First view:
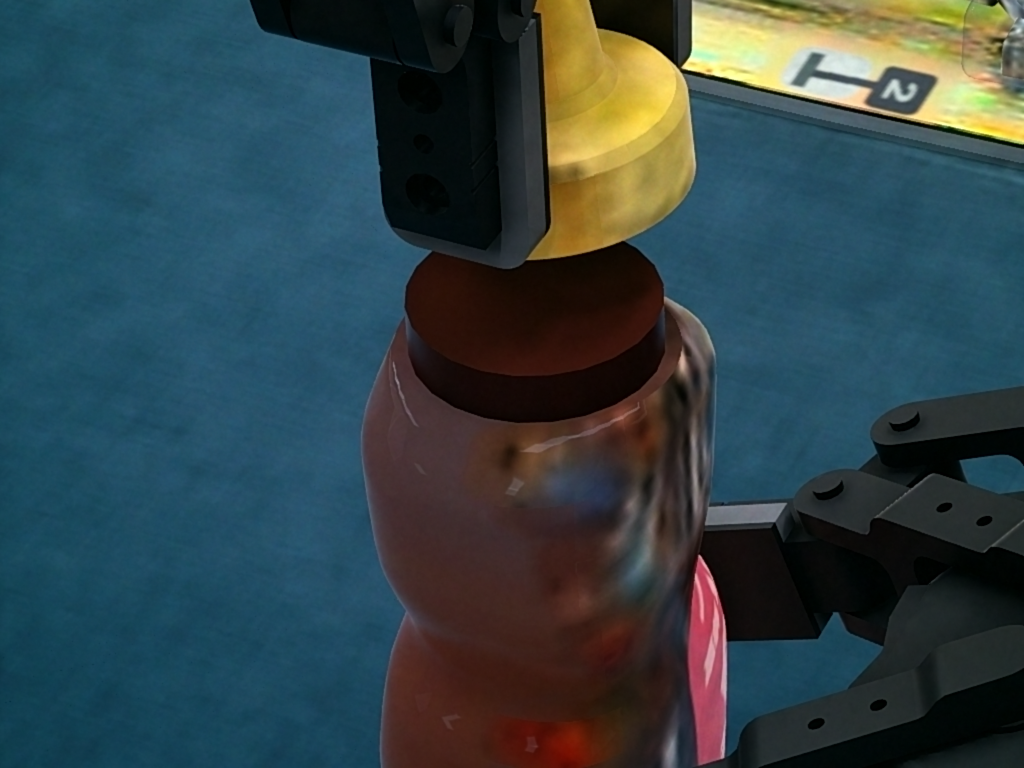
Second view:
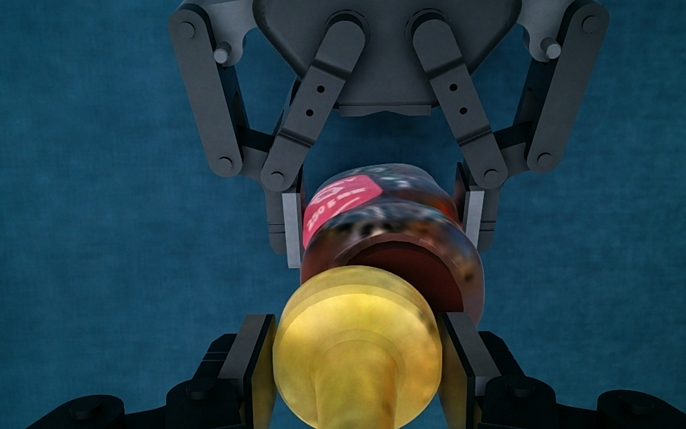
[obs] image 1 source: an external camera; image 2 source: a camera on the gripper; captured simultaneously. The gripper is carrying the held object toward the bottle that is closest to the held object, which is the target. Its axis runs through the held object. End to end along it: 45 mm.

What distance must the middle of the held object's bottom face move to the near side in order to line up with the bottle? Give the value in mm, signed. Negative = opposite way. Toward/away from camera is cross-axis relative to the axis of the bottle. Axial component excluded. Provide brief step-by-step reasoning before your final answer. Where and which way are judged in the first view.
The first view: leading end at x=547, y=182, bottle at x=533, y=294
The second view: leading end at x=356, y=339, bottle at x=397, y=312
Let g be the gap along the axis, d the offset away from the first view's camera, and s the offset to the right in the first view
s ≈ 2.7 mm
In the first view it looks 15.8 mm out along the axis: 0.8 g + 0.6 d = 15.8
In the second view it looks -12.0 mm across the axis (right is positive): -0.97 d - 0.24 s = -12.0
Solving: g = 11.0 mm, d = 11.7 mm
Answer: 11.7
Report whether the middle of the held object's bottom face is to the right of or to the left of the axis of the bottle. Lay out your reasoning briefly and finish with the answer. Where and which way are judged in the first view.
Leading end at x=547, y=182, bottle at x=533, y=294
Gap along the axis ≈ 11.0 mm
Pushed straight on, it lands at x=550, y=244
Its miss has a component of 18.7 px right
Scale that way ≈ 7.03 px/mm
Offset = 18.7 / 7.03 = 2.7 mm
Answer: right
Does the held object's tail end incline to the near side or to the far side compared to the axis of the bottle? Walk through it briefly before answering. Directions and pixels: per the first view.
If it were straight, the held object would be seen about 55° from end-on
It's seen about 58° from end-on
Its tail end leans 58 - 55 = 3° to the far side, so its leading end points to the near side
Answer: far side
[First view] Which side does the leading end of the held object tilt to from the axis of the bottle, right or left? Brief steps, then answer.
Leading end at x=547, y=182
10 mm back along its center line: x=542, y=121
If it were straight, that would be at x=545, y=123
The difference has a component of 3.5 px left
At about 7.16 px/mm, that's 3.5 / 7.16 = 0.5 mm
Its tail end leans asin(0.5 / 10) = 3° that way, so its leading end points right
Answer: right
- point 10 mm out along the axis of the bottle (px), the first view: x=531, y=237
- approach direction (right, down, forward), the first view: [0.04, 0.78, 0.62]
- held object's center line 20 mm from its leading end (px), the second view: x=357, y=379
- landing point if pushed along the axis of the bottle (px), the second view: x=356, y=323
